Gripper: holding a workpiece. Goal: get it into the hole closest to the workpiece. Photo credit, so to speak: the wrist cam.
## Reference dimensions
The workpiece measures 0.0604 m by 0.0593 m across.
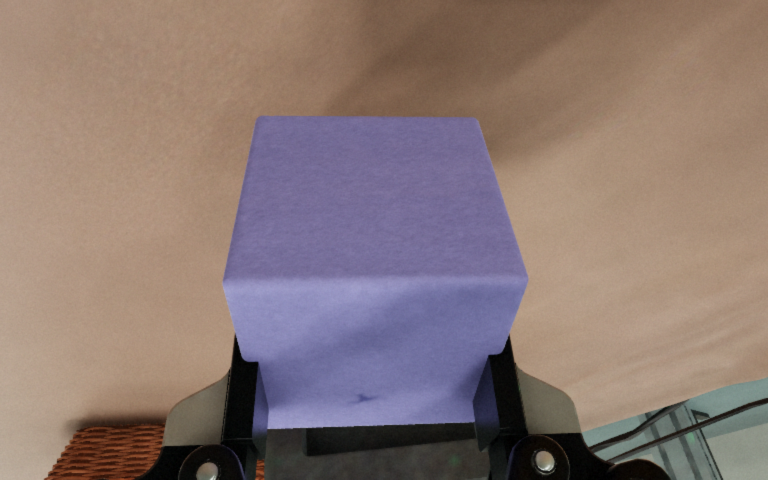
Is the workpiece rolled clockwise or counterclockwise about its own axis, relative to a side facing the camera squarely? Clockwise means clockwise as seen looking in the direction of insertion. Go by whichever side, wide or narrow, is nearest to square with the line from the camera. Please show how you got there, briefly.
Across its leading end, its midline runs from (270, 339) to (461, 335)
Square to the camera, that would run from (271, 334) to (462, 340)
So it's rolled about 4° counterclockwise
Final answer: Counterclockwise
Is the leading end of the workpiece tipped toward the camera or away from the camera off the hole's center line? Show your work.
Leading end at (367, 337)
50 mm back along its center line: (371, 222)
If it were straight, that would be at (370, 251)
The difference has a component of 30.7 px away from the camera
At about 3.41 px/mm, that's 30.7 / 3.41 = 9.0 mm
Its rear end leans asin(9.0 / 50) = 10° that way, so its leading end points toward the camera
Final answer: Toward
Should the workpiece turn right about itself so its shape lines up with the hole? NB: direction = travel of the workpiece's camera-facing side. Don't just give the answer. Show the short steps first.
Across its leading end, its midline runs from (270, 339) to (461, 335)
Matched to the hole, that would run from (270, 344) to (460, 330)
So it's rolled about 4° left
Final answer: Yes
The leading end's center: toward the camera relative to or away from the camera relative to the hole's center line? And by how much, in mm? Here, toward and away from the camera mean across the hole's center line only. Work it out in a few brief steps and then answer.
Leading end at (367, 337), hole at (387, 358)
Gap along the axis ≈ 24.3 mm
Pushed straight in, it lands at (366, 365)
Its miss has a component of 8.6 px toward the camera
Scale that way ≈ 2.7 px/mm
Offset = 8.6 / 2.7 = 3.2 mm
Final answer: Toward, 3.2 mm
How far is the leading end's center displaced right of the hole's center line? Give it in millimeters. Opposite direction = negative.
-7.2
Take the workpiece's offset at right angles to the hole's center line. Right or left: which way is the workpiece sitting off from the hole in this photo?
left
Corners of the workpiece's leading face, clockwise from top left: (278, 268), (448, 266), (478, 424), (260, 431)
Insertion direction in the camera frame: [-0.04, 0.56, 0.83]
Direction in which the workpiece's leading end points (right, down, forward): [-0.04, 0.70, 0.71]
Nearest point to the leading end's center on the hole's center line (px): (390, 330)
